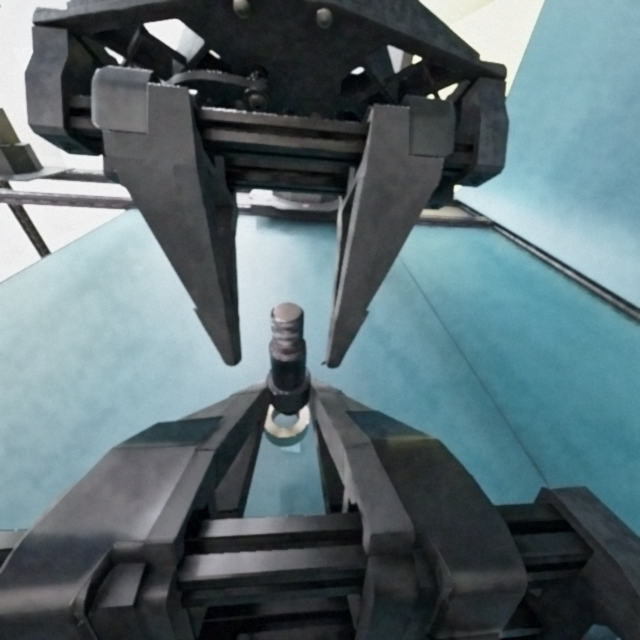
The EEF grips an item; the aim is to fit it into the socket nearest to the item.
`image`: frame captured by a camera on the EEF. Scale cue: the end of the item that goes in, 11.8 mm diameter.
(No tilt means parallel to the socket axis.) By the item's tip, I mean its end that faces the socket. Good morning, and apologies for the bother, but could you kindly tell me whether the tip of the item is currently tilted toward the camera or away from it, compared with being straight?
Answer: Away

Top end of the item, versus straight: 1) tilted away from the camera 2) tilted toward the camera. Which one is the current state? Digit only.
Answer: 2

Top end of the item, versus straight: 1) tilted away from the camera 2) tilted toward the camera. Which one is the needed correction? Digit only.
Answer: 1

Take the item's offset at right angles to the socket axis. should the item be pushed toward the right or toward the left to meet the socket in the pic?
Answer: toward the left
